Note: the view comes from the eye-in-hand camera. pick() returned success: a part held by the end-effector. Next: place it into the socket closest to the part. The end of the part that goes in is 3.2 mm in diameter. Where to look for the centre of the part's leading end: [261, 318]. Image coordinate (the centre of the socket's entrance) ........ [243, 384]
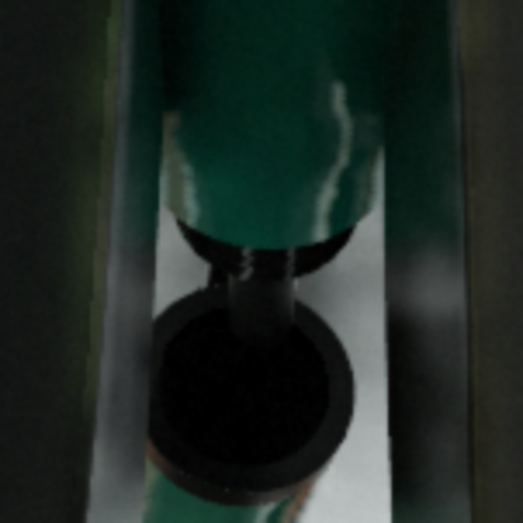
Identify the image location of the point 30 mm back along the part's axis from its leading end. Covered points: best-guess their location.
[273, 34]

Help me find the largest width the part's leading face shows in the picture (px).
64 px

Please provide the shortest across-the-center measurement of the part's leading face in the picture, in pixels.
60 px

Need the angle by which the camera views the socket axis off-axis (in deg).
25 degrees

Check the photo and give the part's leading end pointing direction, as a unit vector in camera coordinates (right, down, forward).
[0.03, 0.39, 0.92]

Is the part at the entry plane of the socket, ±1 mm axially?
yes

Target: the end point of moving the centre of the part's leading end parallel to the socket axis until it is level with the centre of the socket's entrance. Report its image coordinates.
[259, 325]

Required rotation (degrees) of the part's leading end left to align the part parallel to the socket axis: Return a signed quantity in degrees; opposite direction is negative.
5

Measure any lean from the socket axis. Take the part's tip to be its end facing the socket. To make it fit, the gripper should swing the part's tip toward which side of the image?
Left

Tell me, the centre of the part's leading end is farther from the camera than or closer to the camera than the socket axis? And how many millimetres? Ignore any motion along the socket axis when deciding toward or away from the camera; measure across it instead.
farther, 3.4 mm

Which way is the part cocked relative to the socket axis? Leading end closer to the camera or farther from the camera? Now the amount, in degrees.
farther, 7 degrees
